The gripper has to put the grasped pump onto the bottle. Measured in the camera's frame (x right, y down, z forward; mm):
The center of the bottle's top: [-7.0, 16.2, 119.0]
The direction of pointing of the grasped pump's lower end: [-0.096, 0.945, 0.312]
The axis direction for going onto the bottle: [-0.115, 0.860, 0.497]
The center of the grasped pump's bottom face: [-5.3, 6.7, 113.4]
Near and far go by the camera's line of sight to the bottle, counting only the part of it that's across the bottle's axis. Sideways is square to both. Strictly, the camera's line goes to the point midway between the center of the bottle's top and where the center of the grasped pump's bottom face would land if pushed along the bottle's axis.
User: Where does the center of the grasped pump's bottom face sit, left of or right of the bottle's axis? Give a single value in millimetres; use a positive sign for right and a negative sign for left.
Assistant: 0.4
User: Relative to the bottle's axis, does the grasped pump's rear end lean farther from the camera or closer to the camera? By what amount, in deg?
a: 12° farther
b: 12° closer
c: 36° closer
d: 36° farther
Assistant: a
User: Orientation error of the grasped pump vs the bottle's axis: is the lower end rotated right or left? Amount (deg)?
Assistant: Right, 1°
